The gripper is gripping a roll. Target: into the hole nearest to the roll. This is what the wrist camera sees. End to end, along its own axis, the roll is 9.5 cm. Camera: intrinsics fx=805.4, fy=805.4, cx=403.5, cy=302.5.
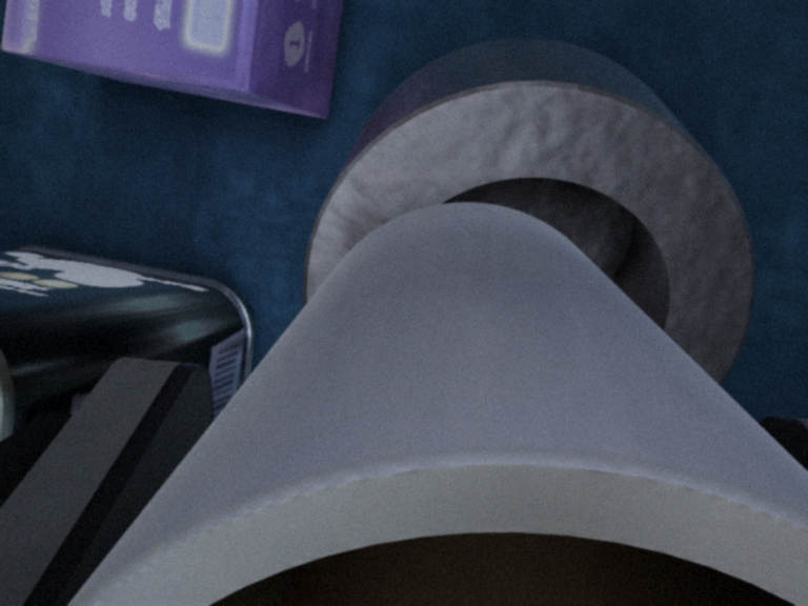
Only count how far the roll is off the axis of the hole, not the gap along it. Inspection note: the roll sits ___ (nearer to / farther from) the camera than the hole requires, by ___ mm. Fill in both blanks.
Nearer to, 3 mm
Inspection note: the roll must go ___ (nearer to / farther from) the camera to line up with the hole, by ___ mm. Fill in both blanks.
Farther from, 3 mm
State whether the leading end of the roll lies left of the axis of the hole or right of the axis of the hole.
Left
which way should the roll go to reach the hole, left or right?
right
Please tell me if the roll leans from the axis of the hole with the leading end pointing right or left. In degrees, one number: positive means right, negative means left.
-3
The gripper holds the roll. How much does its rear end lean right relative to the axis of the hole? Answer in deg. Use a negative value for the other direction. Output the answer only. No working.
3
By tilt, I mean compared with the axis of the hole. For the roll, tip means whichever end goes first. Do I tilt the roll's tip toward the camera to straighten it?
Yes.
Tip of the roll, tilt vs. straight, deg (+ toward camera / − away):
-14°
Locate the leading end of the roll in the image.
(460, 346)
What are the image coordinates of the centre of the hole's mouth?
(522, 308)
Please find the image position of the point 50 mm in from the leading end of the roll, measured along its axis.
(467, 486)
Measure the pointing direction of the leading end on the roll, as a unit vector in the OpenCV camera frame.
[0.06, -0.22, 0.97]
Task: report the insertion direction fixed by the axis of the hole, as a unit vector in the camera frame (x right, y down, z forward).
[0.09, -0.45, 0.89]
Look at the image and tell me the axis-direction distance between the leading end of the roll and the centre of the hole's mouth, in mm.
19 mm
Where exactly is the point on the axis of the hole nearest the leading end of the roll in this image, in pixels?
(527, 362)
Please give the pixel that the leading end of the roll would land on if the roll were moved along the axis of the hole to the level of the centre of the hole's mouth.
(463, 293)
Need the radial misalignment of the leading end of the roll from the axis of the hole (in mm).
11 mm
